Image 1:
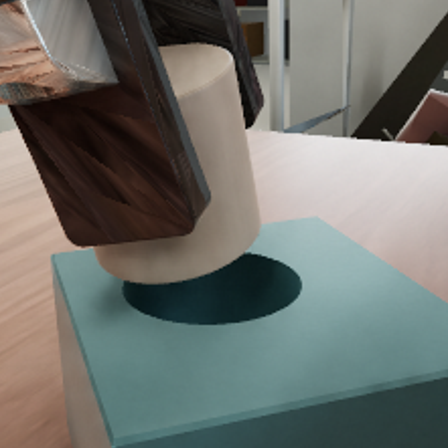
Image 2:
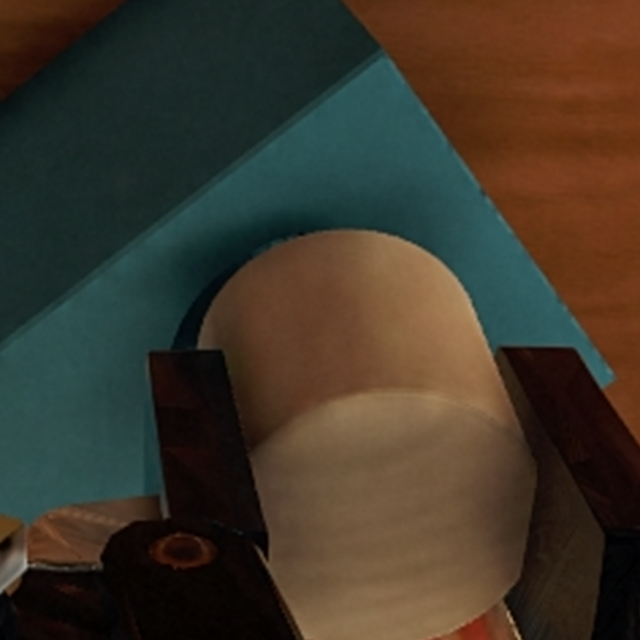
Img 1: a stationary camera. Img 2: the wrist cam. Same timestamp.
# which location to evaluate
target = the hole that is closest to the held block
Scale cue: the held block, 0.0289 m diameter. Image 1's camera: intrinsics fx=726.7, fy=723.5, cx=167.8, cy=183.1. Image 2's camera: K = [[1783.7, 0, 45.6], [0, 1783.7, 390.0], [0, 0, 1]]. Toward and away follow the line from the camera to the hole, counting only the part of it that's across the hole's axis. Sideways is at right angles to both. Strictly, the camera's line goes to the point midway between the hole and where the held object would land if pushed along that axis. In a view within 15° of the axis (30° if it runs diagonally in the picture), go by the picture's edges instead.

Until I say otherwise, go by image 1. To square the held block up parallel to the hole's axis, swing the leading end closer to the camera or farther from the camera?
Closer

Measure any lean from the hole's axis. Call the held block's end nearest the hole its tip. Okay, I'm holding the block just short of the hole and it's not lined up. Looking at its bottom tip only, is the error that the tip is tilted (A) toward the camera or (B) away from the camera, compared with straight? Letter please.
B

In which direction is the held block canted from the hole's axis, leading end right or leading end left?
Right

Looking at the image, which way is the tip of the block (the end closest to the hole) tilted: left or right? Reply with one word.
right

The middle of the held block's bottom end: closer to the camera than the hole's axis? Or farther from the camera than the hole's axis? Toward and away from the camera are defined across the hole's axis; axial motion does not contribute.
Farther

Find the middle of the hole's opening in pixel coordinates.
[211, 283]

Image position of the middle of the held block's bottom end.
[177, 235]

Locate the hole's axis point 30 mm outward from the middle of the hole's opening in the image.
[205, 111]

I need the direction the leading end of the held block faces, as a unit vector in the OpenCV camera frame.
[0.21, 0.87, 0.45]

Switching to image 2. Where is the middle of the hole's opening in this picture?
[303, 351]

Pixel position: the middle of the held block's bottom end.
[336, 352]

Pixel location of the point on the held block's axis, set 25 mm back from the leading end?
[374, 496]

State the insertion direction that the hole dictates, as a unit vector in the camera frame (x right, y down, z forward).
[-0.23, -0.59, 0.78]

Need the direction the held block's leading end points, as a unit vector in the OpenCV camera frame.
[0.00, -0.54, 0.84]

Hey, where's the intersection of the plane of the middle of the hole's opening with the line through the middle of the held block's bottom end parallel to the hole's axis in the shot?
[308, 307]

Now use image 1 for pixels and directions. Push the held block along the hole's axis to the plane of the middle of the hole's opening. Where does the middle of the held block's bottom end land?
[180, 279]
